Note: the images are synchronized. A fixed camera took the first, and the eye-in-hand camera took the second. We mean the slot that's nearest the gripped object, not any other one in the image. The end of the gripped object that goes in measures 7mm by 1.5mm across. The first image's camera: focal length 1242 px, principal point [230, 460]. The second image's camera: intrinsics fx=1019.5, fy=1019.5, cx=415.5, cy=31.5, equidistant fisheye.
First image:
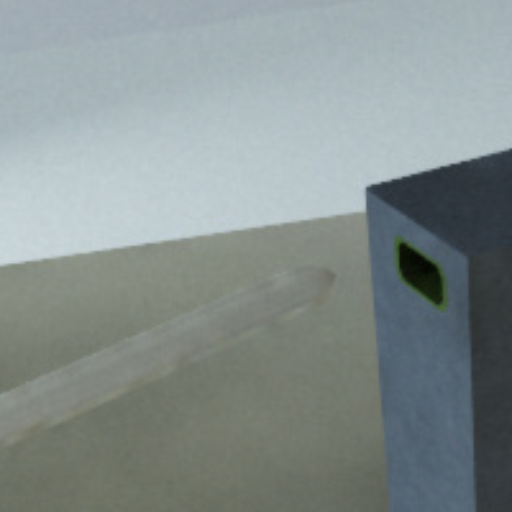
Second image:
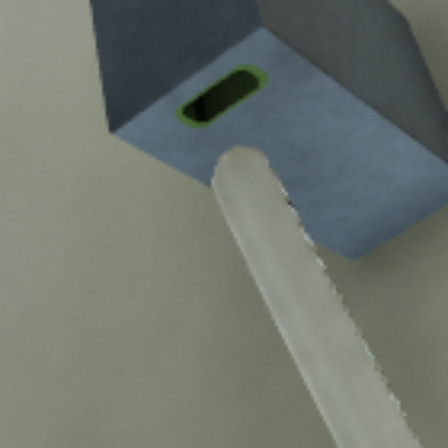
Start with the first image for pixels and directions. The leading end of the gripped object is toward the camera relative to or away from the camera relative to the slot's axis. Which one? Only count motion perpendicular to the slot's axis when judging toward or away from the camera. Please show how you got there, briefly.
The first image: leading end at [329, 275], slot at [419, 273]
The second image: leading end at [230, 154], slot at [221, 97]
Let g be the gap along the axis, d the offset away from the first image's camera, and s the offset downward in the first image
s ≈ -2.2 mm
In the first image it looks 8.9 mm out along the axis: 0.92 g + 0.4 d = 8.9
In the second image it looks -0.6 mm across the axis (right is positive): -0.55 d + 0.84 s = -0.6
Solving: g = 10.7 mm, d = -2.3 mm
Answer: toward
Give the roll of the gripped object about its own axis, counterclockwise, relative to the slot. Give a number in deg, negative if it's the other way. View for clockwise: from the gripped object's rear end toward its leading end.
-6
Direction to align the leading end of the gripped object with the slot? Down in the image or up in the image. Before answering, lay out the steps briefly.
Leading end at [329, 275], slot at [419, 273]
Gap along the axis ≈ 10.8 mm
Pushed straight in, it lands at [423, 250]
Its miss has a component of 21.3 px up in the image
Scale that way ≈ 9.47 px/mm
Offset = 21.3 / 9.47 = 2.2 mm
Answer: down
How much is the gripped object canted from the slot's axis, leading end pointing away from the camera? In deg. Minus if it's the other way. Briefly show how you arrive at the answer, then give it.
If it were straight, the gripped object would be seen about 71° from end-on
It's seen about 66° from end-on
Its rear end leans 71 - 66 = 5° toward the camera, so its leading end points away from the camera
Answer: +5
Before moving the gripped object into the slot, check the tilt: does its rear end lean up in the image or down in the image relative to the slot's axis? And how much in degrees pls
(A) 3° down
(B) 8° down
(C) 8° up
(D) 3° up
B
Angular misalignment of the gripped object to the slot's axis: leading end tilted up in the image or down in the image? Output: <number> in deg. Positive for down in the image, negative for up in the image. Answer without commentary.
-8
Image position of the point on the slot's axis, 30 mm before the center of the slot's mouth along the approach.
[155, 347]
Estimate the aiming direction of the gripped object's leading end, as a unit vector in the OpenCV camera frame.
[0.86, -0.41, 0.29]
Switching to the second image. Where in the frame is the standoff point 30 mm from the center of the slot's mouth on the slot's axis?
[280, 317]
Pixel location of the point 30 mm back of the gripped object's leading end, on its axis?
[346, 385]
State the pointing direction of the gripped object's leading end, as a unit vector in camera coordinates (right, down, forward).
[-0.46, -0.67, 0.59]
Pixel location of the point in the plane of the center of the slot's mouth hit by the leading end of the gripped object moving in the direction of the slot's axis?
[212, 81]
